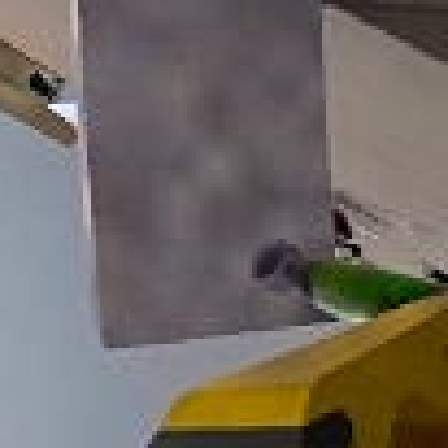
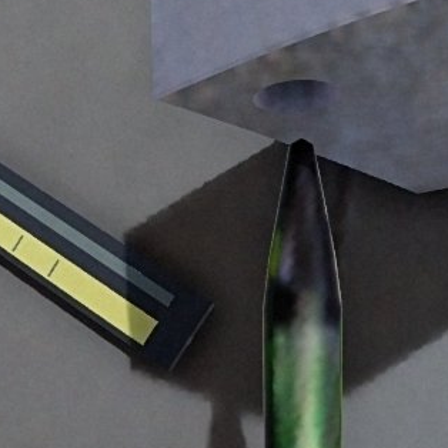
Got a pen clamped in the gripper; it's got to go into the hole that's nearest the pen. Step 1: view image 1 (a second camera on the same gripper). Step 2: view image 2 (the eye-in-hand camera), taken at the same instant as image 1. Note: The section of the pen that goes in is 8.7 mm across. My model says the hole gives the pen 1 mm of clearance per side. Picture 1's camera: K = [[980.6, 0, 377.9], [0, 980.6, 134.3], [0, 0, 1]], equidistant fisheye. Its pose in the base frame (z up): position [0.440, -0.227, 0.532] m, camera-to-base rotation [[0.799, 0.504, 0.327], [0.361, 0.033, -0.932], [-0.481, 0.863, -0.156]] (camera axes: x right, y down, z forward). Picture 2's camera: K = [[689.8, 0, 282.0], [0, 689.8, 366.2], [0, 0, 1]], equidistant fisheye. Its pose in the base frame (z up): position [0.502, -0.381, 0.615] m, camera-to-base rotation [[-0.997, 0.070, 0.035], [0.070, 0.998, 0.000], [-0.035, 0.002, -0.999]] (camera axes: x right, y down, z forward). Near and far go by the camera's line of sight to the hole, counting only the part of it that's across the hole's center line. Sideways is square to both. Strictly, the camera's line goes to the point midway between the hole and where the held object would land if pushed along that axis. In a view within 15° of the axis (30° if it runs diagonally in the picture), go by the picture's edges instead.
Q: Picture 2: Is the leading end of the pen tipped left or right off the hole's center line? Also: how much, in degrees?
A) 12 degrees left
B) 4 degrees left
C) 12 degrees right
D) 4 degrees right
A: D
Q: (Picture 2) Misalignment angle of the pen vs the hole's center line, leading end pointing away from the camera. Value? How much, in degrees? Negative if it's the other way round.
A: -5
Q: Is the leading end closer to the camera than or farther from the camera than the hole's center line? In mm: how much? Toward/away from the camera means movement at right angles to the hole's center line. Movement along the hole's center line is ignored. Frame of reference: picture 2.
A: Farther, 0.3 mm
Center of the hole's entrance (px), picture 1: (279, 267)
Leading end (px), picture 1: (286, 270)
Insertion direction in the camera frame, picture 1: [-0.36, -0.03, 0.93]
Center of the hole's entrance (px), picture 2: (296, 97)
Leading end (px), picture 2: (301, 137)
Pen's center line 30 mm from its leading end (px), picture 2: (303, 382)
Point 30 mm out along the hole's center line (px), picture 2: (316, 338)
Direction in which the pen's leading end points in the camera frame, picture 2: [-0.01, -1.00, -0.09]
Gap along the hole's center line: 5.3 mm
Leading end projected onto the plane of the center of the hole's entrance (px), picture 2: (297, 97)
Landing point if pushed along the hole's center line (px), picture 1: (279, 265)
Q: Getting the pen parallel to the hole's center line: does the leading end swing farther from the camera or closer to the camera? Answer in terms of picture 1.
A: Farther
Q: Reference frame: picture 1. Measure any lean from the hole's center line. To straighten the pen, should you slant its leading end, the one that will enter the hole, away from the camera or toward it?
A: away
